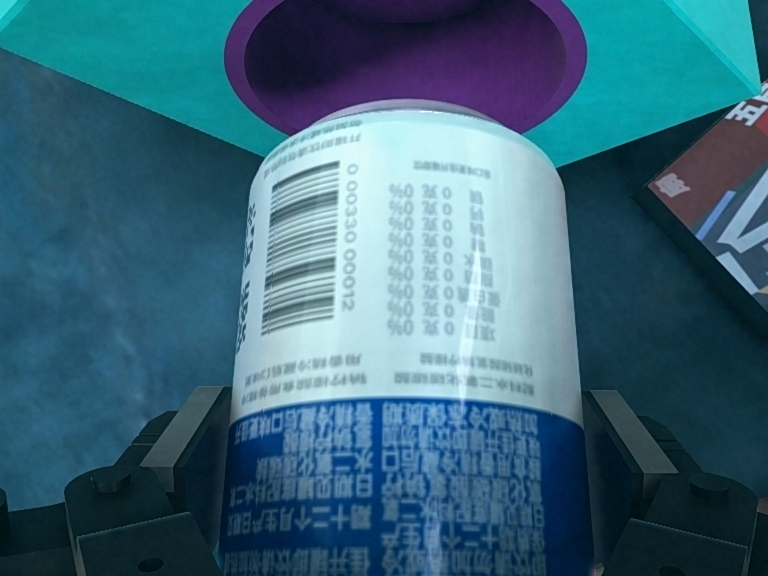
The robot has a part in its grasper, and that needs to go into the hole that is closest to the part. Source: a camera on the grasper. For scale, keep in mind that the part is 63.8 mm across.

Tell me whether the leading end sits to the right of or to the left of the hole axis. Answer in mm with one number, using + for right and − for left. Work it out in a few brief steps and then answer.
Leading end at [406, 165], hole at [404, 77]
Gap along the axis ≈ 21.2 mm
Pushed straight in, it lands at [406, 77]
Its miss has a component of 1.8 px right
Scale that way ≈ 4.57 px/mm
Offset = 1.8 / 4.57 = 0.4 mm
Answer: 0.4
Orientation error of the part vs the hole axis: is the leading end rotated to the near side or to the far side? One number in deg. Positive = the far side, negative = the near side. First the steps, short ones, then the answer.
If it were straight, the part would be seen about 64° from end-on
It's seen about 59° from end-on
Its back end leans 64 - 59 = 5° to the near side, so its leading end points to the far side
Answer: 5
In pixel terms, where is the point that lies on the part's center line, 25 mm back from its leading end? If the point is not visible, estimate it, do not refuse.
[406, 274]
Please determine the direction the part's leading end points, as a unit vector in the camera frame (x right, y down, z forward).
[0.01, -0.93, 0.37]
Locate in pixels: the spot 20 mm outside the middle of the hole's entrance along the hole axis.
[404, 160]
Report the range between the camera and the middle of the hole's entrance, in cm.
17.8 cm
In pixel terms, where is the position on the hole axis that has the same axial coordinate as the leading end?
[404, 165]
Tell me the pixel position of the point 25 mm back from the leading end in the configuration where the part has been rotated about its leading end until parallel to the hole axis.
[406, 278]
